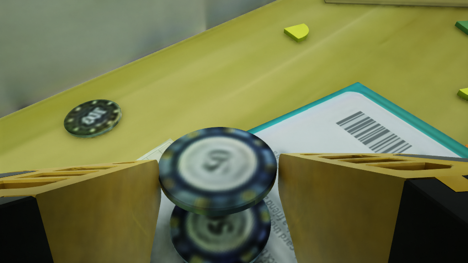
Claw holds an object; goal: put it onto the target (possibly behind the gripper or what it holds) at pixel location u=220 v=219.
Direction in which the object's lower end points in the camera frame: [0.01, 0.79, 0.61]
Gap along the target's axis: 2.65 cm
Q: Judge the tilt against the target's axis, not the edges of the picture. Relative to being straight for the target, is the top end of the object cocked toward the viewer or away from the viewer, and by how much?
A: Away from the viewer, 7°
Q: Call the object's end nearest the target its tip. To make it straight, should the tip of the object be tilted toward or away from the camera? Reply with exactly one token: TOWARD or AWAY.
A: AWAY
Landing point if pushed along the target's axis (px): (221,209)
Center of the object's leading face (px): (217,168)
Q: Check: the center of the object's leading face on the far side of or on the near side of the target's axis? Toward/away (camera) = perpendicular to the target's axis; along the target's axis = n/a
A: Far side
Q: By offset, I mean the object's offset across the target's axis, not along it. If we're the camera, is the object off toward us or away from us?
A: away from us
